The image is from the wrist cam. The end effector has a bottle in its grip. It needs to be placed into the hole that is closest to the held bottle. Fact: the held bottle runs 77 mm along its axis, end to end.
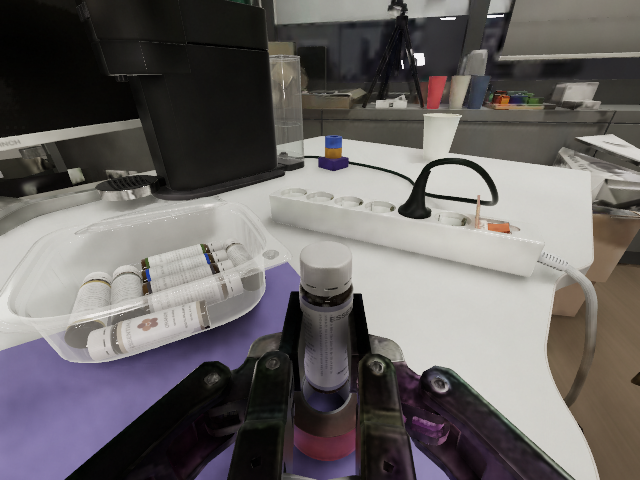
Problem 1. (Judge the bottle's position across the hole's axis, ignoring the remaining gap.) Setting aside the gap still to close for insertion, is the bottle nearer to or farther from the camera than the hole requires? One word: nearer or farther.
nearer
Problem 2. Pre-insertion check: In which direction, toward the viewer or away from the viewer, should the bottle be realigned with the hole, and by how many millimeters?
Away from the viewer, 1.7 mm
